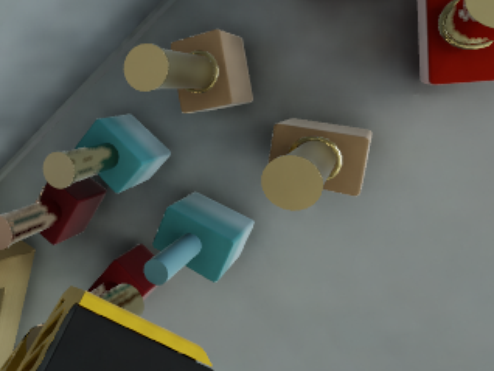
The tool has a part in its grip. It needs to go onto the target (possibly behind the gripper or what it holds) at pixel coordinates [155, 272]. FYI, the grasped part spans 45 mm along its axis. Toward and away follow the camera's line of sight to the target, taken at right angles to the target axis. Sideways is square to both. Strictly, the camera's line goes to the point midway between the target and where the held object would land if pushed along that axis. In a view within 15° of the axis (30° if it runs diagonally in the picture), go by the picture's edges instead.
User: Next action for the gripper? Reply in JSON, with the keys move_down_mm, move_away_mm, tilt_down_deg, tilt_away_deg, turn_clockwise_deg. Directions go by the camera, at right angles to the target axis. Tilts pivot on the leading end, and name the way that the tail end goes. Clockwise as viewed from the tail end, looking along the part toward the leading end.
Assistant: {"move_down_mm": -1.7, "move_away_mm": -8.3, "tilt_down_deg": 4, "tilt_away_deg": 0, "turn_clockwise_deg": 0}
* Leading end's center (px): (127,301)
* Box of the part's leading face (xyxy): [111, 283, 144, 320]
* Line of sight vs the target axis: 30 deg
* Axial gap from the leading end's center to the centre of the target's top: 13.4 mm
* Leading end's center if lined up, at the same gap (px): (140,284)
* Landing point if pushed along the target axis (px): (143,288)
